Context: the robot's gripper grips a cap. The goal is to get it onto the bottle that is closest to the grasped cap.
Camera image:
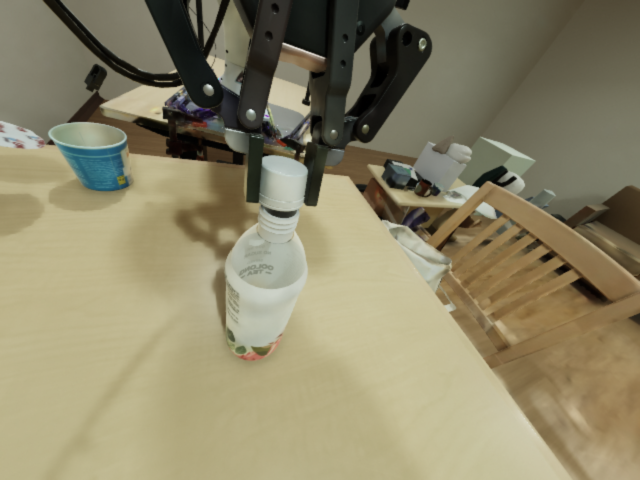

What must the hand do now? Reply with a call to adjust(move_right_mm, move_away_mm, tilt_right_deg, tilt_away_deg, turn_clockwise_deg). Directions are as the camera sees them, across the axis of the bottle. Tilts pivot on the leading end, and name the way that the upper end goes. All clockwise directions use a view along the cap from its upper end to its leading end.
adjust(2.1, -6.8, 1, -6, 0)
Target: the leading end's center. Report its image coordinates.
(279, 198)
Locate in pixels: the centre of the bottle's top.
(280, 207)
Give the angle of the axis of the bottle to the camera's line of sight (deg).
54°
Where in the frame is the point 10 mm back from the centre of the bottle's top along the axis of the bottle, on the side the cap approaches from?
(283, 194)
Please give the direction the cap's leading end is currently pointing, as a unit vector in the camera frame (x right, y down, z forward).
[-0.26, 0.77, 0.59]
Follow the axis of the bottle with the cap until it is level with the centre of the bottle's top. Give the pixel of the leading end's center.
(278, 200)
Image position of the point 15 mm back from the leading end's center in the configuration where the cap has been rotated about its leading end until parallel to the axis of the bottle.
(282, 178)
